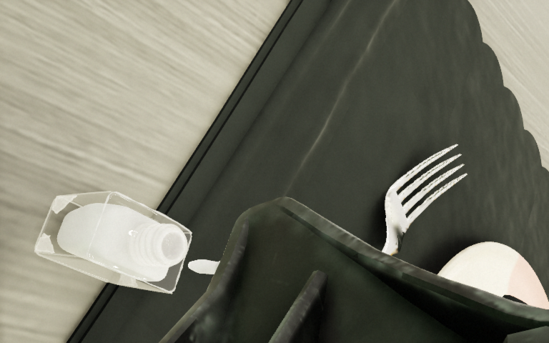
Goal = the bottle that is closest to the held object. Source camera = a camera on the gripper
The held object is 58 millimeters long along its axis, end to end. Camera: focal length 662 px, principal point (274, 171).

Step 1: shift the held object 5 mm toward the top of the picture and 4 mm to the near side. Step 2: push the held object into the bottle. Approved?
Yes. It's already straight, so go ahead.
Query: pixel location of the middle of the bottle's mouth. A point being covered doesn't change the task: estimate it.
(173, 245)
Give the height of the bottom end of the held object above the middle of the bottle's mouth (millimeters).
3
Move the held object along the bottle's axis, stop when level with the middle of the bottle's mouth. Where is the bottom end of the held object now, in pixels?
(184, 264)
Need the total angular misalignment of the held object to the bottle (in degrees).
1.7
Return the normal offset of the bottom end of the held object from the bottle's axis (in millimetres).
6
